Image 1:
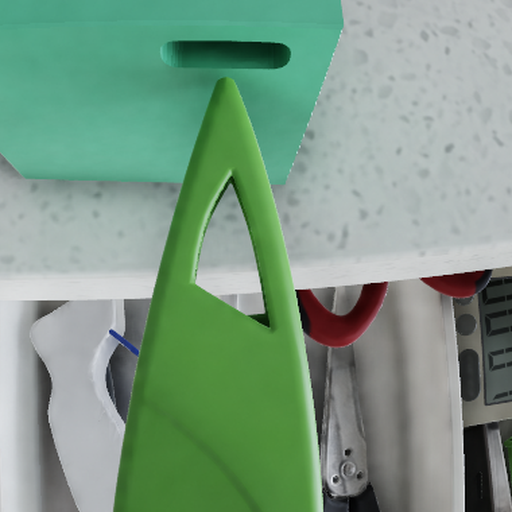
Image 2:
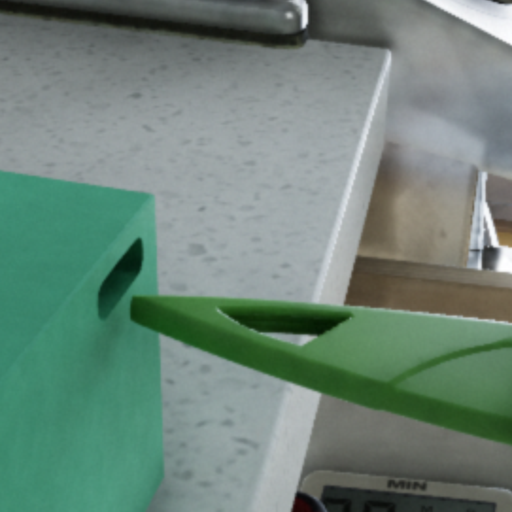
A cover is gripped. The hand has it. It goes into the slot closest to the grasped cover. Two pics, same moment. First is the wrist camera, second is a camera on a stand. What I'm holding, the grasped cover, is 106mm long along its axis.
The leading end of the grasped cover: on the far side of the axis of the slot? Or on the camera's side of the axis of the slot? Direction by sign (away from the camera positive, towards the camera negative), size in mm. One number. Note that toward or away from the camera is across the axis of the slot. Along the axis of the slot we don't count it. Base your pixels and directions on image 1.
+5
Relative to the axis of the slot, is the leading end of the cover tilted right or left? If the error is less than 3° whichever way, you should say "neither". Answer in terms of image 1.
neither
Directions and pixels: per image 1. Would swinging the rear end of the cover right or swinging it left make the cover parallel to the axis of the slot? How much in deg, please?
0°
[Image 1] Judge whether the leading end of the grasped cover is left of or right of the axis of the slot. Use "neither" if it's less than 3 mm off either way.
neither
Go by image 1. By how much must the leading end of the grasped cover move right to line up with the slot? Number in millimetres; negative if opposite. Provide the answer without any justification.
0
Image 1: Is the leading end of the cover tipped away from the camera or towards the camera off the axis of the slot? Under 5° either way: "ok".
ok
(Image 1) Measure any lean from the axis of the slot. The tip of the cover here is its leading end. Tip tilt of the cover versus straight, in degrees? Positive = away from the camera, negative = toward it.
-3°
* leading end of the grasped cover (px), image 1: (226, 83)
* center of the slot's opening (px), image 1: (225, 55)
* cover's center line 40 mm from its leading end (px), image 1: (215, 413)
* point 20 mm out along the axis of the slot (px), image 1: (223, 217)
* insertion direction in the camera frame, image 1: [0.04, -0.94, 0.34]
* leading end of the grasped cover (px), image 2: (132, 307)
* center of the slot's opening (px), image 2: (121, 277)
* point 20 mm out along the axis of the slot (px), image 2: (262, 299)
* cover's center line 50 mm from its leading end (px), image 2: (476, 377)
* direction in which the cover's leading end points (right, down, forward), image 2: [-0.98, -0.20, -0.03]
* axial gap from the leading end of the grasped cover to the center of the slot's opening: 1 mm
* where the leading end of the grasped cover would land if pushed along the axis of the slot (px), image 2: (123, 306)
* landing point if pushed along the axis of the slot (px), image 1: (226, 75)
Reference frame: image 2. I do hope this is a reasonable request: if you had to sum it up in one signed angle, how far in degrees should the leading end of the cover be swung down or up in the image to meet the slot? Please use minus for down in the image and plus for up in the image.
-3°
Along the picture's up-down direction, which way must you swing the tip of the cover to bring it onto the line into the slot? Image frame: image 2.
Downward
